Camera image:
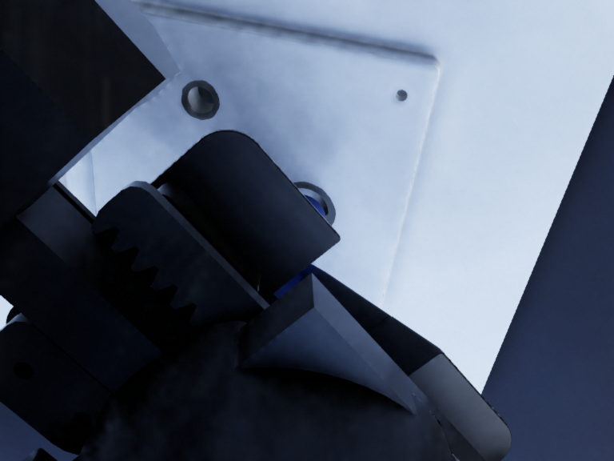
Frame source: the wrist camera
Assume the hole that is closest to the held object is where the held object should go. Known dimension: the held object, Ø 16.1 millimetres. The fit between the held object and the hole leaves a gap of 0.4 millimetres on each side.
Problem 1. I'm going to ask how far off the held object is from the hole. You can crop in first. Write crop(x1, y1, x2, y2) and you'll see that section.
crop(240, 150, 340, 250)
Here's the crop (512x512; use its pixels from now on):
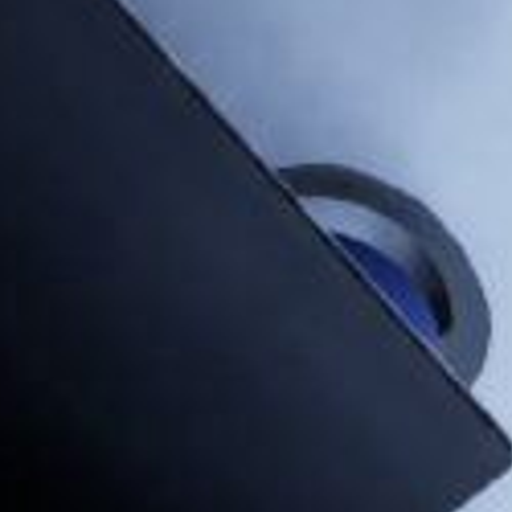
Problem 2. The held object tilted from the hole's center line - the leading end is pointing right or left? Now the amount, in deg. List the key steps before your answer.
Leading end at [321, 332]
10 mm back along its center line: [280, 414]
If it were straight, that would be at [289, 410]
The difference has a component of 7.0 px left
At about 16.04 px/mm, that's 7.0 / 16.04 = 0.4 mm
Its tail end leans asin(0.4 / 10) = 2° that way, so its leading end points right
Answer: right, 2°
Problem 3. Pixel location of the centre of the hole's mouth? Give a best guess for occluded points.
[325, 312]
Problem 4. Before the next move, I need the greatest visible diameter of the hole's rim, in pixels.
259 px
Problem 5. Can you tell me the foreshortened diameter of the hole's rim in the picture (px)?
220 px
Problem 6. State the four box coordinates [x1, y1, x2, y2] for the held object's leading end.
[203, 224, 441, 435]
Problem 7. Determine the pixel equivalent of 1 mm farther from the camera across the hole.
12.9
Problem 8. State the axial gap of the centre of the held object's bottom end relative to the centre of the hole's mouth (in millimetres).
3.2 mm
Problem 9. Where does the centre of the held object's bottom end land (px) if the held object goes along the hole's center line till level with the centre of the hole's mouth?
[331, 307]
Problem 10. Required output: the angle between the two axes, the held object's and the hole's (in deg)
4°
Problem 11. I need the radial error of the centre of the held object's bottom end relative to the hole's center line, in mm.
0.6 mm
